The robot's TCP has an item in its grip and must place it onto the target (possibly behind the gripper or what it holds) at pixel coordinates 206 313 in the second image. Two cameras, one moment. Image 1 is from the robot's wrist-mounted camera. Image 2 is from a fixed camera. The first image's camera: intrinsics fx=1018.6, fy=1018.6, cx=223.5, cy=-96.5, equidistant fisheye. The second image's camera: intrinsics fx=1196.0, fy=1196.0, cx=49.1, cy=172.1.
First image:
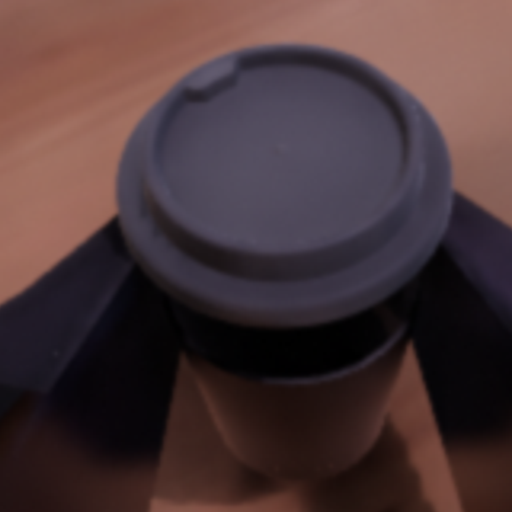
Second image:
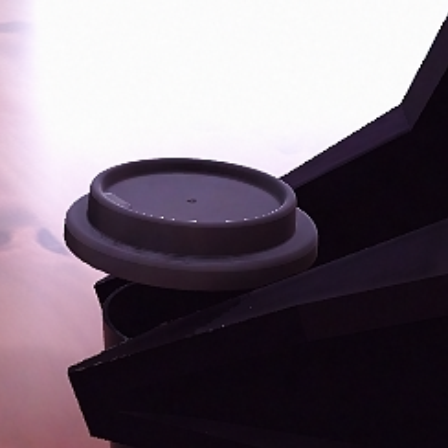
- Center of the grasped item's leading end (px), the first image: (284, 185)
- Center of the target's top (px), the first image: (292, 268)
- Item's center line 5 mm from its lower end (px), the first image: (282, 156)
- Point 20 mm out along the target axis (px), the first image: (284, 156)
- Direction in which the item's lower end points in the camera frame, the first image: [0.08, 0.81, 0.58]
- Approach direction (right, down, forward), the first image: [0.09, 0.82, 0.57]
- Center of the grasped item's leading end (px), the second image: (189, 240)
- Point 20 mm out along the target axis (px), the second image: (213, 186)
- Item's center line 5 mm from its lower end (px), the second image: (191, 207)
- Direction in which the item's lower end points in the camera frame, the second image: [-0.03, 0.95, 0.32]
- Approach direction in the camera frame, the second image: [-0.01, 0.95, 0.32]
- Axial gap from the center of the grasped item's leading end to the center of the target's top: 12 mm
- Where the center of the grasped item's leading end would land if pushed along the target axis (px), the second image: (185, 312)
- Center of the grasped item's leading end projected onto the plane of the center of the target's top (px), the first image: (288, 247)
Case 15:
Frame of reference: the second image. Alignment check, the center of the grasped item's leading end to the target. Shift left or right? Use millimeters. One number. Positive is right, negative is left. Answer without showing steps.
3
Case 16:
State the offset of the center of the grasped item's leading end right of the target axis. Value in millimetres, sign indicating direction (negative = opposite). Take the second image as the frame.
-3
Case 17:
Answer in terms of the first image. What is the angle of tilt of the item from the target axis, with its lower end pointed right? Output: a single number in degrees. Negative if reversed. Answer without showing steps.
0
